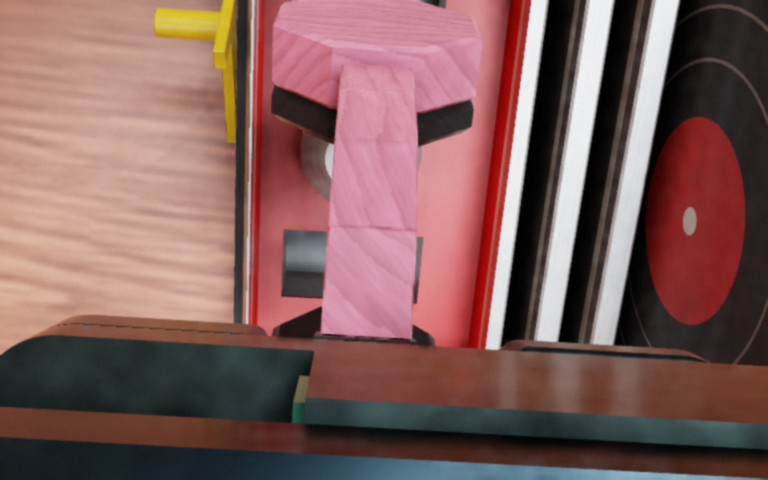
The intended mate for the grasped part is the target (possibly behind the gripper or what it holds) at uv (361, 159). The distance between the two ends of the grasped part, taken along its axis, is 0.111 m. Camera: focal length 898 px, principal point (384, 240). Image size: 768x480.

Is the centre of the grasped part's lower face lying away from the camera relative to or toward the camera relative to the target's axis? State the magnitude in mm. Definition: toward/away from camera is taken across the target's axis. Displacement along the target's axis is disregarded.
0 mm

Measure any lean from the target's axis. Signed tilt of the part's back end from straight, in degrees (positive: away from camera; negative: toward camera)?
+5°

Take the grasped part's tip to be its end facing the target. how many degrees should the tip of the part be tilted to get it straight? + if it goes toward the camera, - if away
-5°

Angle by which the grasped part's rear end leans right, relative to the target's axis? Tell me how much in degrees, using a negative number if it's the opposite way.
-1

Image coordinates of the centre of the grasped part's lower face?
(363, 200)

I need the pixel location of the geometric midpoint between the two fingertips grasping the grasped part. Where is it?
(355, 460)

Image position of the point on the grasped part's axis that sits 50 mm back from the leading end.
(360, 297)

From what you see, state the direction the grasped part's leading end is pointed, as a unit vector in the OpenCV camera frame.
[-0.01, -0.46, 0.89]

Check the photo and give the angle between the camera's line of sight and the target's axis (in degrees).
17°

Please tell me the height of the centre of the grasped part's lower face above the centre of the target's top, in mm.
37 mm

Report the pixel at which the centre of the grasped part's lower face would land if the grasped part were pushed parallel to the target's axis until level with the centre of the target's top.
(361, 159)
